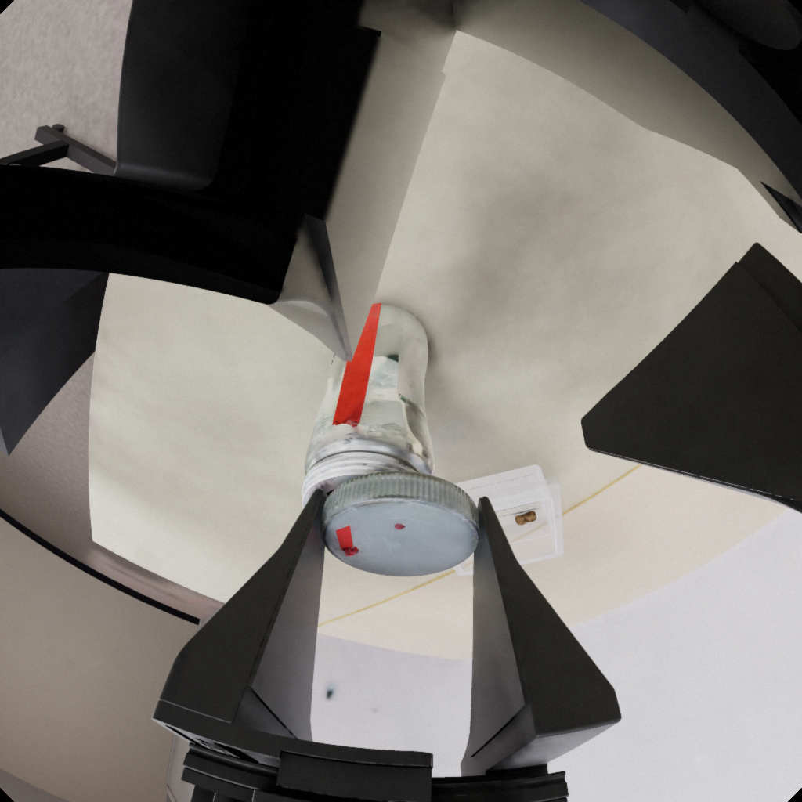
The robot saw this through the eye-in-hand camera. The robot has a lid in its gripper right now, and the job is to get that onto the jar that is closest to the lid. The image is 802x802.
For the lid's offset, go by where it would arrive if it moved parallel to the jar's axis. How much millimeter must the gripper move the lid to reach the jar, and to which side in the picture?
12.7 mm to the left

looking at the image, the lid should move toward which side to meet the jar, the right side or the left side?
the left side

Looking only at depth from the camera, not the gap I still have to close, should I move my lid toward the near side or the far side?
Toward the far side.

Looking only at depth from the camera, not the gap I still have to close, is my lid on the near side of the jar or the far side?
It's on the near side.

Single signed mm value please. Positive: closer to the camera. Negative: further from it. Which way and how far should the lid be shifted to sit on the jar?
-3.4
